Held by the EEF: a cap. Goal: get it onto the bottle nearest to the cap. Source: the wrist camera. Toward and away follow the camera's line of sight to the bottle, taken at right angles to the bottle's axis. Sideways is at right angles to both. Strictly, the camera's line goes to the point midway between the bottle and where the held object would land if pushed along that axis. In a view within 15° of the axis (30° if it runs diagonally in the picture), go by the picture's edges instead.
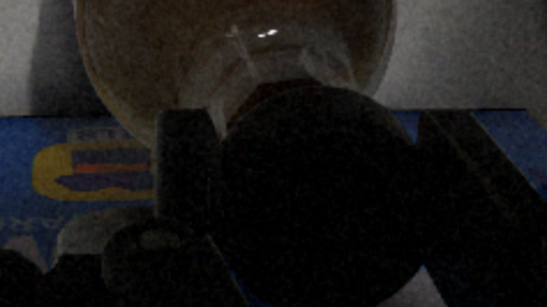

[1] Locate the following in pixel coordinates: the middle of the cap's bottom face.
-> (313, 184)

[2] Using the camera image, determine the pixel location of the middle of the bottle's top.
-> (291, 139)

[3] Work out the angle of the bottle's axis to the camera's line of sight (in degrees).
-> 25

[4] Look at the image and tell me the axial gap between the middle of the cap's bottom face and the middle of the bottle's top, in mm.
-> 21.4

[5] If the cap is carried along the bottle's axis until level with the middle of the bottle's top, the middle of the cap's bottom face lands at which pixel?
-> (288, 127)

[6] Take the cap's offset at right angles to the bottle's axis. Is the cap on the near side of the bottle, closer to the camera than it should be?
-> Yes
